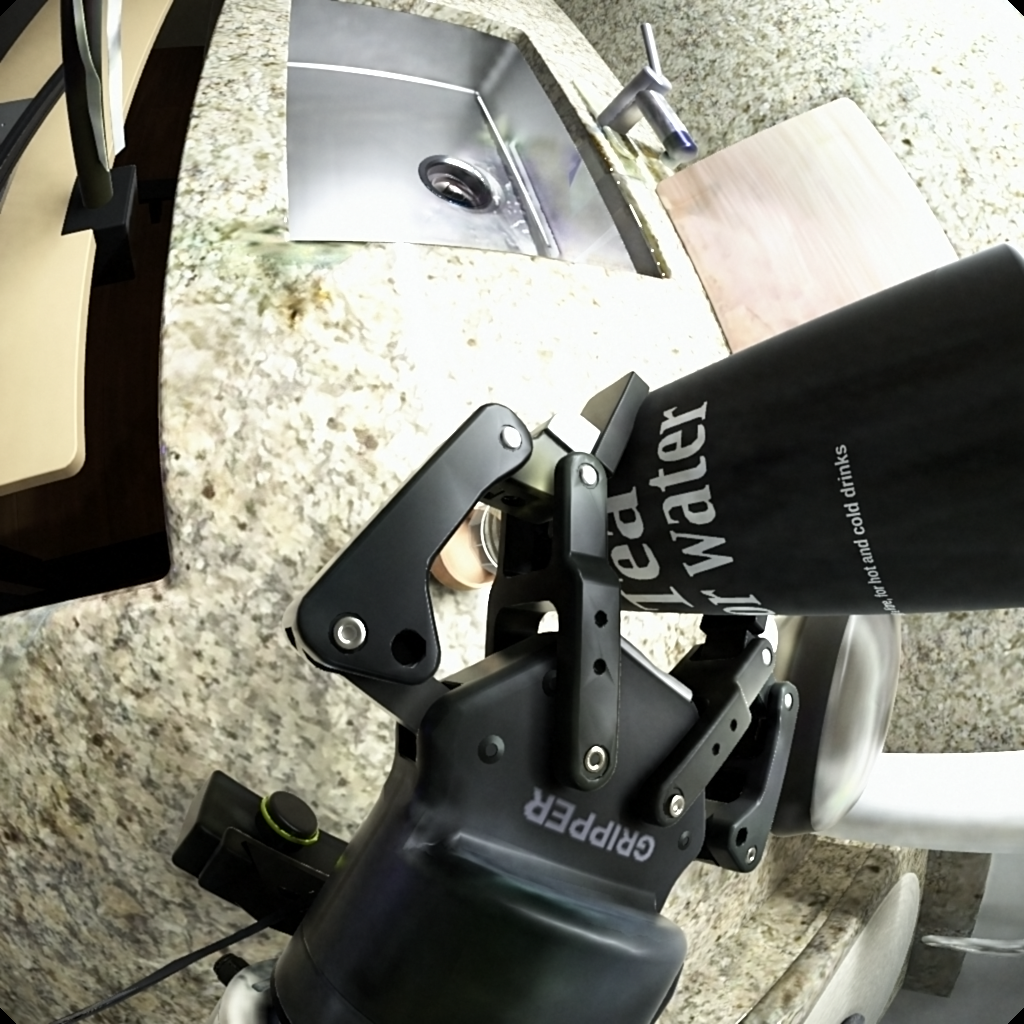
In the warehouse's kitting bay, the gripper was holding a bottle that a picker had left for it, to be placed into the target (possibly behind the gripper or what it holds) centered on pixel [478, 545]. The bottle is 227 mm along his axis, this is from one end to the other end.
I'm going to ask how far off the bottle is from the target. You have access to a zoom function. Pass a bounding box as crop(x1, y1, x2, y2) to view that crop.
crop(380, 320, 780, 720)
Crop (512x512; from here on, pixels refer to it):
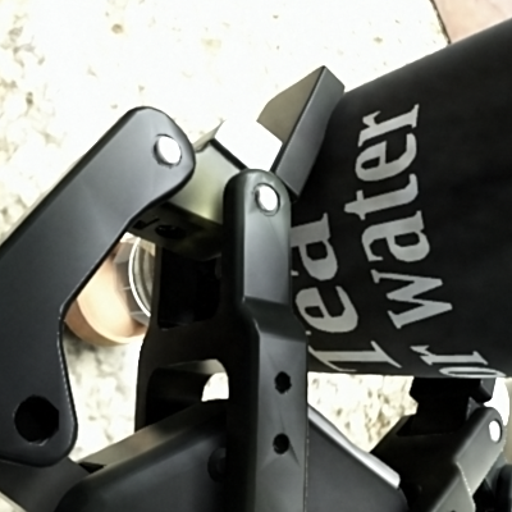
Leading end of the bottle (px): [159, 276]
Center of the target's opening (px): [126, 289]
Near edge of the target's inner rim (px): [83, 304]
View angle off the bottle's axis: 28°
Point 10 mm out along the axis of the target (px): [136, 285]
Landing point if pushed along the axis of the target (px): [127, 288]

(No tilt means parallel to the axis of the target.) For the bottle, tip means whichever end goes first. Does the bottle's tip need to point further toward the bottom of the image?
Yes

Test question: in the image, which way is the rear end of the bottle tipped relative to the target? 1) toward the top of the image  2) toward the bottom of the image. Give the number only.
2

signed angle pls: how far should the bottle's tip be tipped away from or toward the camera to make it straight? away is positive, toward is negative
-3°

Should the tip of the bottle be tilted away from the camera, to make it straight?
No
